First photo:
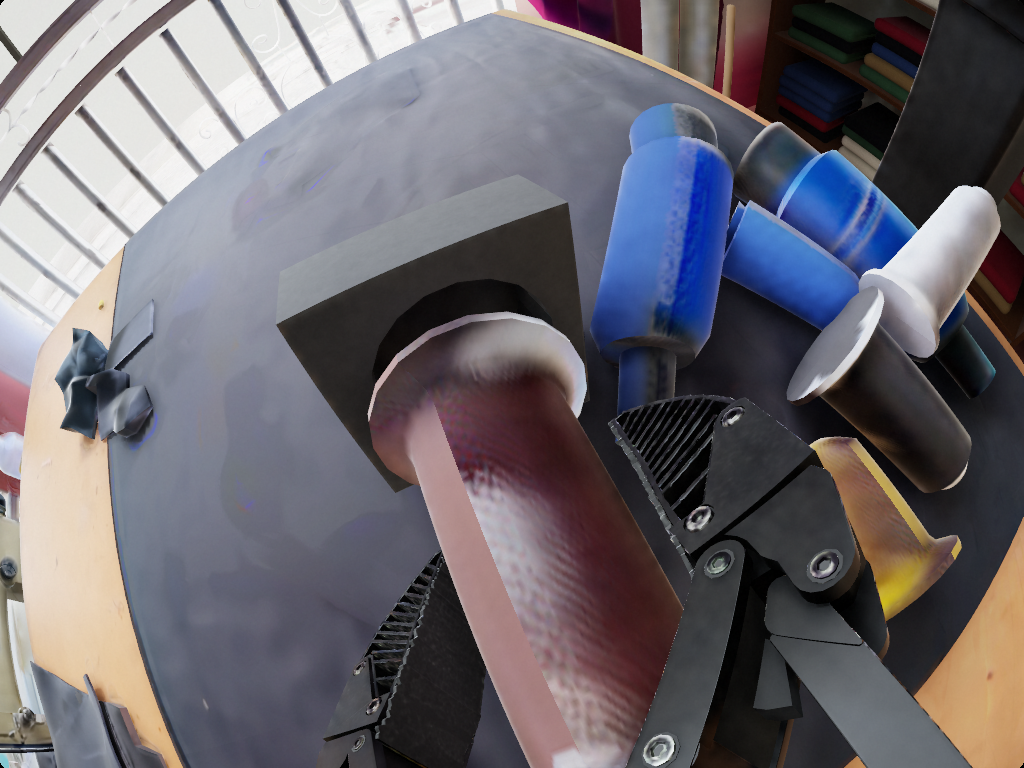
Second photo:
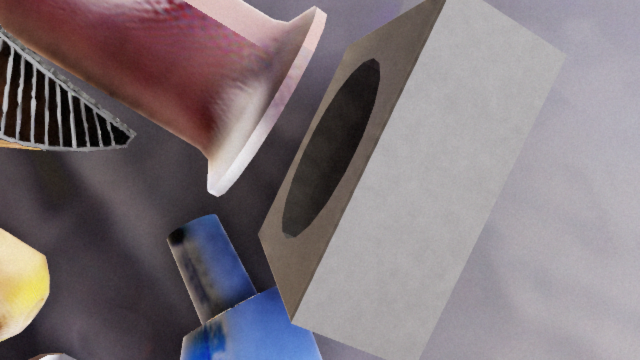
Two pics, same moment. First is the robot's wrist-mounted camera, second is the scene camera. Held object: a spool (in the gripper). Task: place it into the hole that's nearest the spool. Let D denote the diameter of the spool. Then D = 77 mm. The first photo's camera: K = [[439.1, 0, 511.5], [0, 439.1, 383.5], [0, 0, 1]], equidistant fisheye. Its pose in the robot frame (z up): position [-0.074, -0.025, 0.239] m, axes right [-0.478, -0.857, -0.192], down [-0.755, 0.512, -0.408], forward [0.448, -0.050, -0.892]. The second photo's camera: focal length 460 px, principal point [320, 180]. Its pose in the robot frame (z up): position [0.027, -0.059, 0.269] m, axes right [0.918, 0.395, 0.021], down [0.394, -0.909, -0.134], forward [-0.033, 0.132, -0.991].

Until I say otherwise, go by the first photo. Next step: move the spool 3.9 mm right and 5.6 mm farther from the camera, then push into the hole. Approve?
Not yet. Tilt the spool's back end 4 degrees right and 3 degrees farther from the camera, pivoting on its leading end. Then make that move, and push it straight in.
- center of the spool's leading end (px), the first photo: [480, 410]
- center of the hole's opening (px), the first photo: [468, 367]
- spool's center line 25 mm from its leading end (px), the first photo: [503, 463]
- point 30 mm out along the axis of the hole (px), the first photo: [497, 417]
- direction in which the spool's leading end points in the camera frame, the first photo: [-0.33, -0.61, 0.72]
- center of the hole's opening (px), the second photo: [326, 147]
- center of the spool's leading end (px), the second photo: [268, 104]
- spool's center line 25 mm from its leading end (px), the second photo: [208, 68]
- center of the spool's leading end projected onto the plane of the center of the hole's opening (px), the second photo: [334, 138]
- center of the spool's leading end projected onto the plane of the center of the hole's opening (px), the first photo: [454, 363]
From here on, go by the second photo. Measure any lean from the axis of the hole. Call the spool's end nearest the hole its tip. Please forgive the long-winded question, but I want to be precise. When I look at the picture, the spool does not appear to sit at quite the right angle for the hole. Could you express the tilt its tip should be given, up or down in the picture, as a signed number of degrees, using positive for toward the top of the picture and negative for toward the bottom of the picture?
+4°
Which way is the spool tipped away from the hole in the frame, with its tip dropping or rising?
dropping
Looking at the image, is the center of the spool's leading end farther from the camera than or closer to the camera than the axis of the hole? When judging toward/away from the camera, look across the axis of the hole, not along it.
closer
